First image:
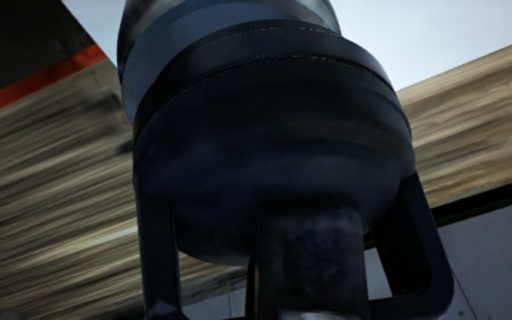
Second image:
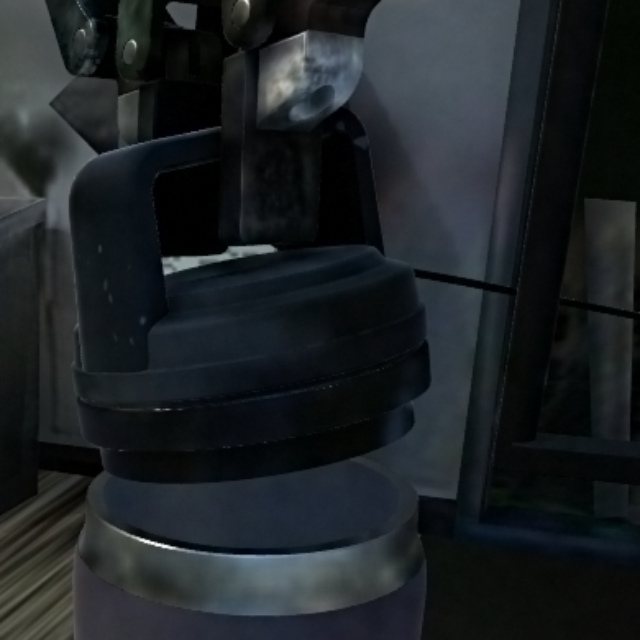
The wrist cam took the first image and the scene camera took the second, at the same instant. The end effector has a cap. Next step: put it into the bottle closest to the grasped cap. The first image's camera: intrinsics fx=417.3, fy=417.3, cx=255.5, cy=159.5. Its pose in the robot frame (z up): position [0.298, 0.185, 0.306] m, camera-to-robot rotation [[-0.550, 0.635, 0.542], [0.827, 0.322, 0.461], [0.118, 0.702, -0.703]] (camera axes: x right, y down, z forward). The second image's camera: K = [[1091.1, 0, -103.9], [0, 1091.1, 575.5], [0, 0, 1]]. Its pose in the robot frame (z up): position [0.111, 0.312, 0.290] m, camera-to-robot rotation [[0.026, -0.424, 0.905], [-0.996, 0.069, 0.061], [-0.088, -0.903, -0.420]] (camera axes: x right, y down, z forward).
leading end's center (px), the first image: (260, 113)
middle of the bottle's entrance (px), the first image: (237, 99)
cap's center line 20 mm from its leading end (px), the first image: (272, 165)
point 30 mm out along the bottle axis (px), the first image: (246, 159)
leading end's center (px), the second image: (251, 439)
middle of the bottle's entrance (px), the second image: (245, 490)
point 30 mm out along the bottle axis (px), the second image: (251, 372)
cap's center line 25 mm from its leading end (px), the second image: (238, 333)
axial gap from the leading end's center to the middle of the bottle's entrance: 16.3 mm
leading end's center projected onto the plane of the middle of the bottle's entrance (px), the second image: (248, 504)
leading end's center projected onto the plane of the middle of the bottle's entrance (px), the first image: (254, 83)
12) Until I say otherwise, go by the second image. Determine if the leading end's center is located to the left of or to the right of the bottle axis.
right
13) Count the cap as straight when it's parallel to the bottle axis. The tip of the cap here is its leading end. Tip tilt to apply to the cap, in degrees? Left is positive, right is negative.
+9°
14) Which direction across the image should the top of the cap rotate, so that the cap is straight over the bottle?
Right
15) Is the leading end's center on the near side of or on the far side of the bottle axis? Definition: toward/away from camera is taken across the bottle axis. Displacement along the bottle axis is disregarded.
near side
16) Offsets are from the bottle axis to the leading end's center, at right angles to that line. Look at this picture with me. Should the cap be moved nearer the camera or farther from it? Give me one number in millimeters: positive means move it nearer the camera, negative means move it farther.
-8.8 mm
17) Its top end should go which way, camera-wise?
Toward the camera.
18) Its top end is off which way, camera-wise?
Away from the camera.
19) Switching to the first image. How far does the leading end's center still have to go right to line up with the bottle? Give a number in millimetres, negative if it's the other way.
-6.9
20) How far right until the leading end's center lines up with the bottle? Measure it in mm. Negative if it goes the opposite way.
-6.9
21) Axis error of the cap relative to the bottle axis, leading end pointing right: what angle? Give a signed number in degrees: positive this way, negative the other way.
-1
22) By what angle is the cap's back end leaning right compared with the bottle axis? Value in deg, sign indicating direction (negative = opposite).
1
